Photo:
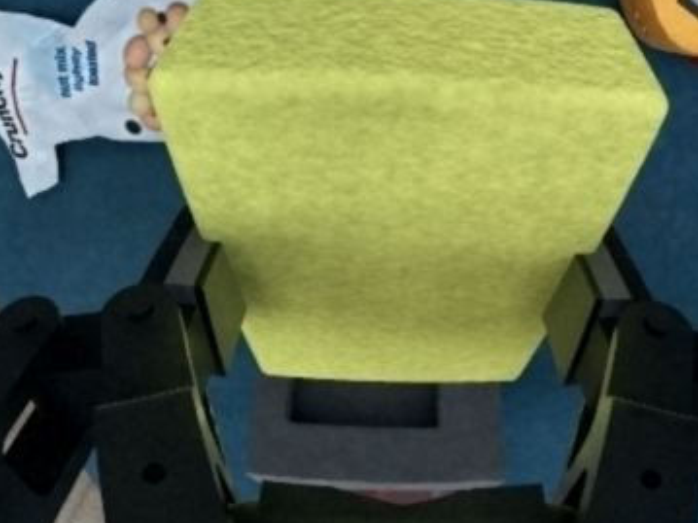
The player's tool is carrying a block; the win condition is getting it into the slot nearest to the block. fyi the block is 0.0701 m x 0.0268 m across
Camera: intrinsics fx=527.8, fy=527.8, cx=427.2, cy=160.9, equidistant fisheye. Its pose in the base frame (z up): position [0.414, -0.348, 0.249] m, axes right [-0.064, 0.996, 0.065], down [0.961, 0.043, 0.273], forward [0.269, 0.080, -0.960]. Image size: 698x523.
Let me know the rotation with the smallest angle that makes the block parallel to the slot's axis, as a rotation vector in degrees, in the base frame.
[0, 2, 0]

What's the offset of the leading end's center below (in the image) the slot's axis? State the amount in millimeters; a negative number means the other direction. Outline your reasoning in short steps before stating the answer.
Leading end at (390, 339), slot at (363, 396)
Gap along the axis ≈ 112.8 mm
Pushed straight in, it lands at (384, 428)
Its miss has a component of 30.8 px down in the image
Scale that way ≈ 1.97 px/mm
Offset = 30.8 / 1.97 = 15.6 mm
Answer: +15.6

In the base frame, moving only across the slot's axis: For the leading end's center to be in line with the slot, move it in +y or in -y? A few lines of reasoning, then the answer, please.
Move right ≈ -10.6 mm, along [0.01, 1.00, 0.02]
Move down in the image ≈ -15.6 mm, along [0.54, -0.02, 0.84]
y: -10.6 × 1.0 + -15.6 × -0.02 = -10.3 mm
Answer: -y

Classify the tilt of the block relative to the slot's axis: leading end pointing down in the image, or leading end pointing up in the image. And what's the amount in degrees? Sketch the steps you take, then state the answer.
Leading end at (390, 339)
50 mm back along its center line: (398, 235)
If it were straight, that would be at (398, 243)
The difference has a component of 8.5 px up in the image
At about 4.18 px/mm, that's 8.5 / 4.18 = 2.0 mm
Its tail end leans asin(2.0 / 50) = 2° that way, so its leading end points down in the image
Answer: down, 2°

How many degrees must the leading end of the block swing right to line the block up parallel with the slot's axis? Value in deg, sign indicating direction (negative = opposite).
0

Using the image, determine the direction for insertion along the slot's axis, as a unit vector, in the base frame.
[0.84, 0.00, -0.54]

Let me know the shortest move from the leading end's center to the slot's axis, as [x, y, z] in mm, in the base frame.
[-8.5, -10.3, -13.4]

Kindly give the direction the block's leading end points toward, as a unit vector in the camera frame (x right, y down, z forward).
[-0.09, 0.69, 0.71]
